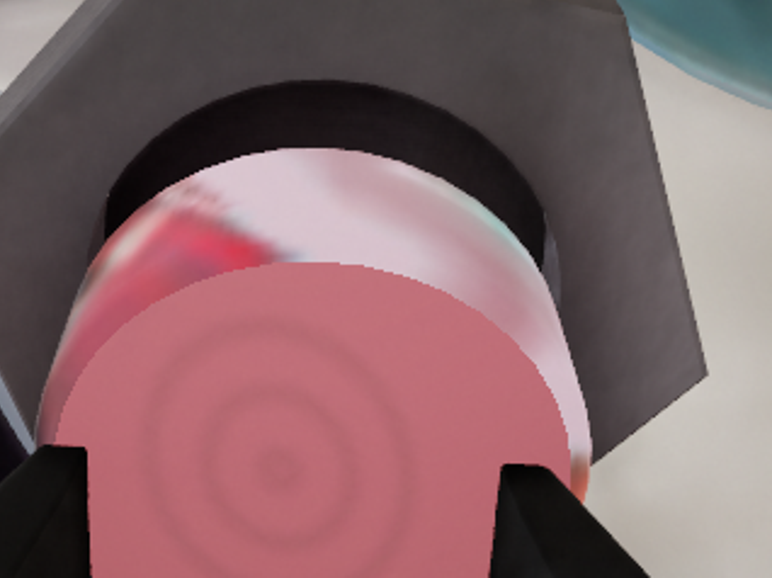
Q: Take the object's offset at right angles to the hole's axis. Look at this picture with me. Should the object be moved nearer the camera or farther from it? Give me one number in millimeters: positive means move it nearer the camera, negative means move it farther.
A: +2.4 mm
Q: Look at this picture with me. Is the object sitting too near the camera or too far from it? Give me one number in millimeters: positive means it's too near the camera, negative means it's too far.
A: -2.4 mm
